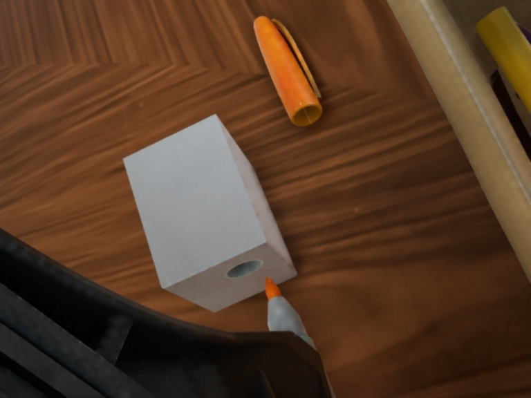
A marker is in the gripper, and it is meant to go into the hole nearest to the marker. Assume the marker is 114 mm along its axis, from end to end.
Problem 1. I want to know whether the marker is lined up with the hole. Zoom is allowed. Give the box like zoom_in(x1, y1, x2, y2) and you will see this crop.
zoom_in(190, 220, 340, 370)
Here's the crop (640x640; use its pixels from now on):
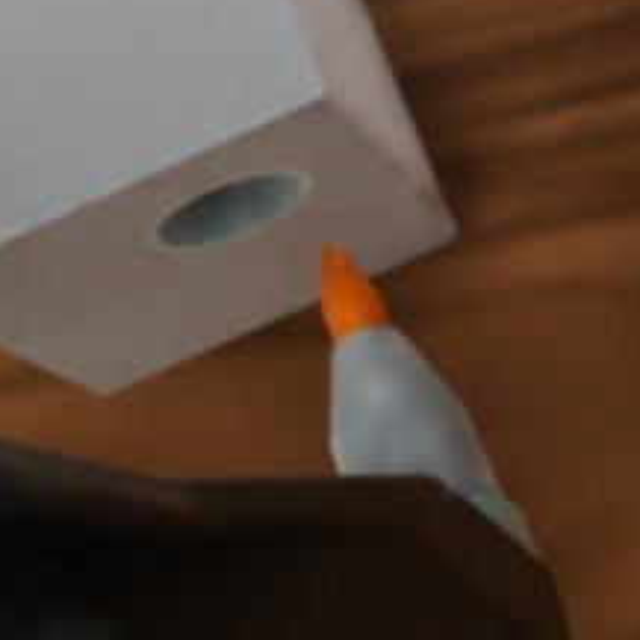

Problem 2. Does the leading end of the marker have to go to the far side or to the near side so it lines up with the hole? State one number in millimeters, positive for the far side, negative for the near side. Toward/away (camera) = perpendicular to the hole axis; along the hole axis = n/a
-0.8

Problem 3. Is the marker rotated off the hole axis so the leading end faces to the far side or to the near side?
far side

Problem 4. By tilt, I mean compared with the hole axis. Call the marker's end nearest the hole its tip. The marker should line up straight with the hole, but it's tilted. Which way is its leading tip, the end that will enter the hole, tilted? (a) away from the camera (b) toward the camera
a

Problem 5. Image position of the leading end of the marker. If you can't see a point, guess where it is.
(328, 243)

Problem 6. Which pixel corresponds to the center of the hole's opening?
(230, 211)

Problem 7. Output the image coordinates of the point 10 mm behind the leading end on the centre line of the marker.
(369, 354)

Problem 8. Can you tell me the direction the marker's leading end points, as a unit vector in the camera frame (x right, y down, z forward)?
[-0.30, -0.72, 0.62]

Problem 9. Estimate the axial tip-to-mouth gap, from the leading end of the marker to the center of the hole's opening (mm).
4.9 mm

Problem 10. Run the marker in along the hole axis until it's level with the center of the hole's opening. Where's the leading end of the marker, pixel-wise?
(305, 185)

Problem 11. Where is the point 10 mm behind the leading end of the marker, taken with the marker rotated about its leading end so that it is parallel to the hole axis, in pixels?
(375, 365)
